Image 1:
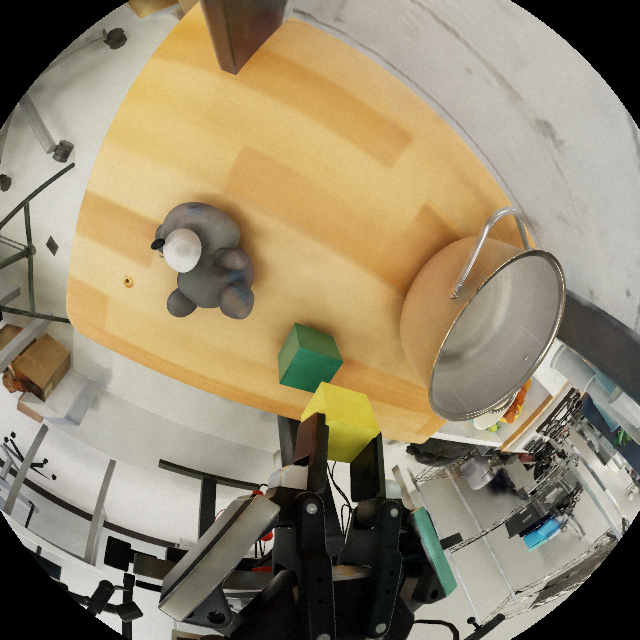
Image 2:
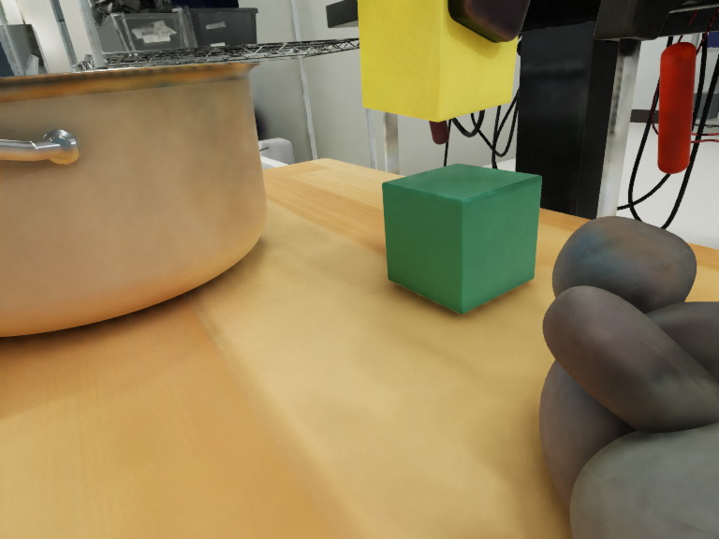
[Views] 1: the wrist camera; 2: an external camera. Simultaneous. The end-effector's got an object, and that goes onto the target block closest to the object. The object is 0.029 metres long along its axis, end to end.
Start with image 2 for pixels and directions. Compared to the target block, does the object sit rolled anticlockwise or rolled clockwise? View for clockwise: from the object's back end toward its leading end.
anticlockwise
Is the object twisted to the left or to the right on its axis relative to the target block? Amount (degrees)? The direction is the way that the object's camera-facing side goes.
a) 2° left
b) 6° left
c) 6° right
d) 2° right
d
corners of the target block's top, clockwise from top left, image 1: (299, 347), (344, 361), (321, 395), (278, 384)
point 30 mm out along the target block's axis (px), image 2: (460, 51)
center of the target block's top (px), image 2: (459, 178)
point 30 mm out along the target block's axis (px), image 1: (320, 411)
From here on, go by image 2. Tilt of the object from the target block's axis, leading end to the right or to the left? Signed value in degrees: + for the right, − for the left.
-3
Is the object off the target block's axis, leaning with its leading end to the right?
no
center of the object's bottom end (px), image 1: (333, 406)
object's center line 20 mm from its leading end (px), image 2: (437, 23)
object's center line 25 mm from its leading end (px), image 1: (340, 438)
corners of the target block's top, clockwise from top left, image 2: (379, 182), (457, 162), (544, 175), (462, 201)
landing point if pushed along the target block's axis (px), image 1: (327, 385)
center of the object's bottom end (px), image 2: (435, 105)
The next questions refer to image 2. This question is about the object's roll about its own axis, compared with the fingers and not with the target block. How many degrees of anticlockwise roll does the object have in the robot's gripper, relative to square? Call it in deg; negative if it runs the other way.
2
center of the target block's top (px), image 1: (311, 373)
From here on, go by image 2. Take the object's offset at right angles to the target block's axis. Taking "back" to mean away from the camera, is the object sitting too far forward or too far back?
too far back
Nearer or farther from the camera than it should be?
farther
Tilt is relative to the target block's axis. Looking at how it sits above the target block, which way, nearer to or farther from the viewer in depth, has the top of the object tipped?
Toward the viewer
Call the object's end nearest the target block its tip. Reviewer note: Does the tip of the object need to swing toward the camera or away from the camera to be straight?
The tip needs to swing 6° toward the camera.
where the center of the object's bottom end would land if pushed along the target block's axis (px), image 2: (436, 168)
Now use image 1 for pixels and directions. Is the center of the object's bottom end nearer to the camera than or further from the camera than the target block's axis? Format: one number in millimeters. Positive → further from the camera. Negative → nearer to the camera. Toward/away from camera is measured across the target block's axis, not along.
13.6
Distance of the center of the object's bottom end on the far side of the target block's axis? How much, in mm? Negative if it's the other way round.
13.6
